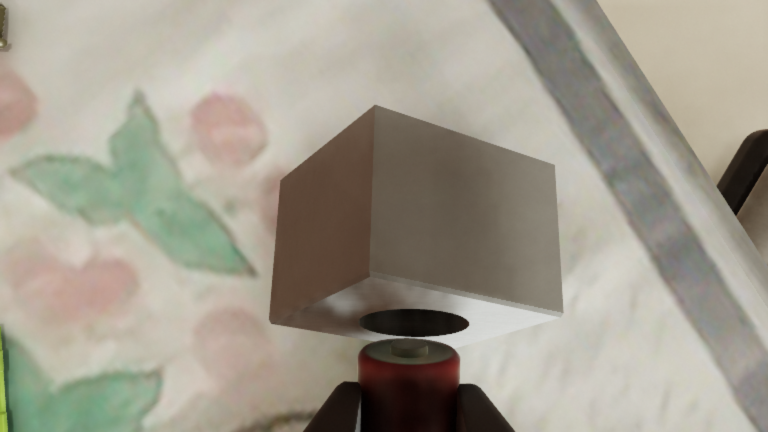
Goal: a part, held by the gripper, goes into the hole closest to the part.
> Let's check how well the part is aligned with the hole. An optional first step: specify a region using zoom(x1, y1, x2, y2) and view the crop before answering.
zoom(310, 222, 520, 432)
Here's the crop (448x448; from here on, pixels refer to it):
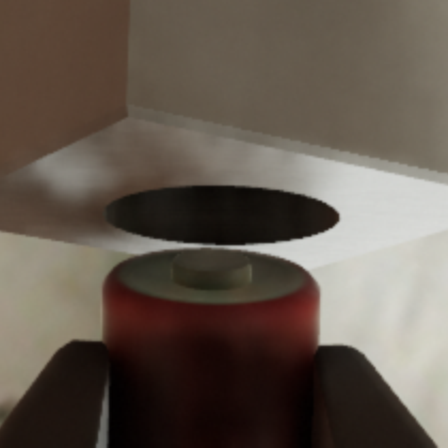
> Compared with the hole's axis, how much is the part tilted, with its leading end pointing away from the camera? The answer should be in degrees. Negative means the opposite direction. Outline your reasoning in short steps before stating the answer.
If it were straight, the part would be seen about 77° from end-on
It's seen about 106° from end-on
Its tail end leans 106 - 77 = 29° away from the camera, so its leading end points toward the camera
Final answer: -29
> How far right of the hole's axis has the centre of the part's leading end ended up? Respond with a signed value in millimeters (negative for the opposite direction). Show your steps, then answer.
Leading end at [211, 257], hole at [221, 217]
Gap along the axis ≈ 3.0 mm
Pushed straight in, it lands at [212, 211]
Its miss has a component of 8.8 px left
Scale that way ≈ 15.37 px/mm
Offset = 8.8 / 15.37 = 0.6 mm
Final answer: -0.6
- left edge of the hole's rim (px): [102, 215]
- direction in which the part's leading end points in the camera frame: [0.02, -0.99, -0.12]
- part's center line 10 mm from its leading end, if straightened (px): [209, 416]
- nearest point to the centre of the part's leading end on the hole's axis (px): [220, 262]
